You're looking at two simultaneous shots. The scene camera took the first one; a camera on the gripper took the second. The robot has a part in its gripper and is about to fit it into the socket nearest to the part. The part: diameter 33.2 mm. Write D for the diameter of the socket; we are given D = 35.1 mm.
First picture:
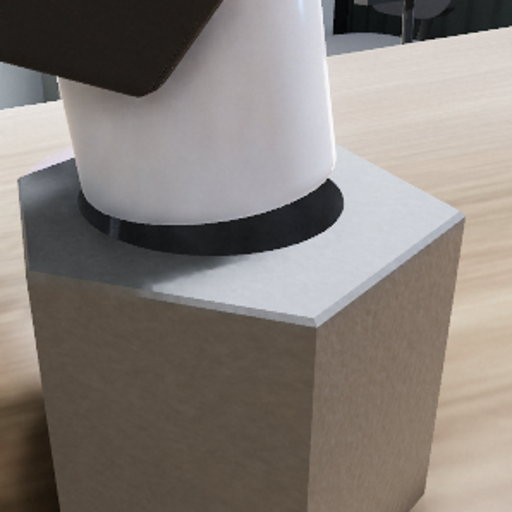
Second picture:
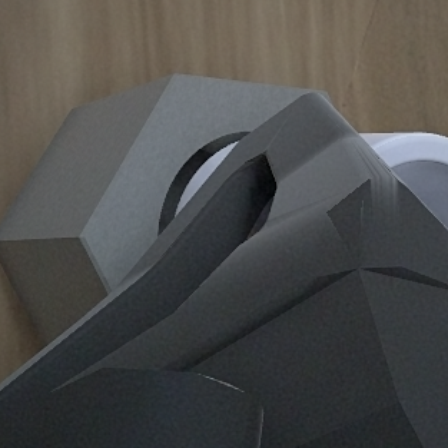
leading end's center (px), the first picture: (201, 176)
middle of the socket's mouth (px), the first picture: (201, 190)
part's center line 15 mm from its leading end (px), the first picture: (184, 71)
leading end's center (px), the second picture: (264, 238)
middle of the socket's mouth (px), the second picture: (255, 238)
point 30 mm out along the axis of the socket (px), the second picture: (371, 234)
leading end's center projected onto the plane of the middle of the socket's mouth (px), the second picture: (256, 238)
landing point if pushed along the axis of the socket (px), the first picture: (201, 191)

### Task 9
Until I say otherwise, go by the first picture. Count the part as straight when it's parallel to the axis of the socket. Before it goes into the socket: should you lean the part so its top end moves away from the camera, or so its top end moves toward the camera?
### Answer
toward

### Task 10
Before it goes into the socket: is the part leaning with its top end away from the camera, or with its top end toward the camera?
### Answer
away
